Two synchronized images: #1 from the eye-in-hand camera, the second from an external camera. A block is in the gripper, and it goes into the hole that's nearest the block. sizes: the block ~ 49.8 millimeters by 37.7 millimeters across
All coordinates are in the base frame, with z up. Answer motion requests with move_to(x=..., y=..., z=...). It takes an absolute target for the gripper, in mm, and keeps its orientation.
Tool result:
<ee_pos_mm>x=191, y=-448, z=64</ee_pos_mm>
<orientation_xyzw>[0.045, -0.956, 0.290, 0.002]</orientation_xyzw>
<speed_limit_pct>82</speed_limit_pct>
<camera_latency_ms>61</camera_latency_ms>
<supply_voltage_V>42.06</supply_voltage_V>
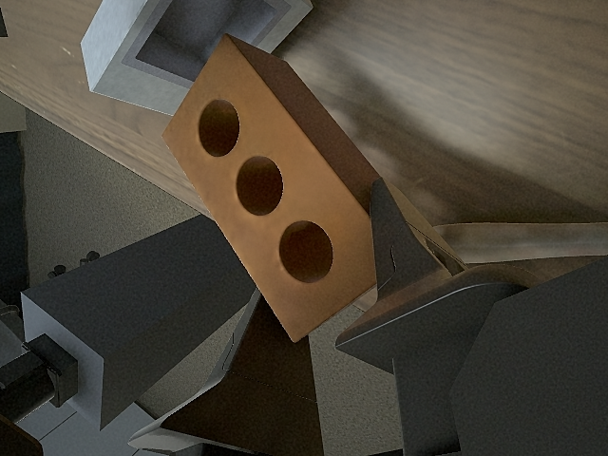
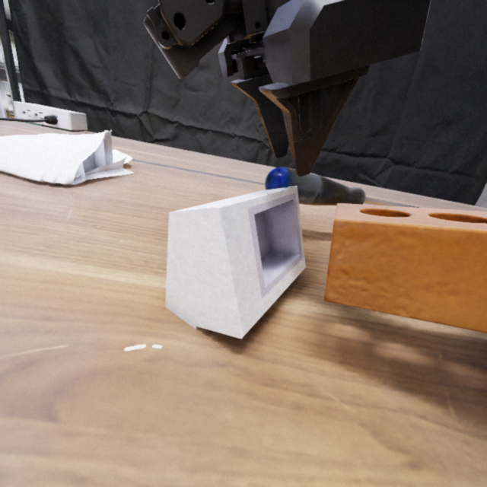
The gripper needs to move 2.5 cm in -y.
move_to(x=191, y=-473, z=64)
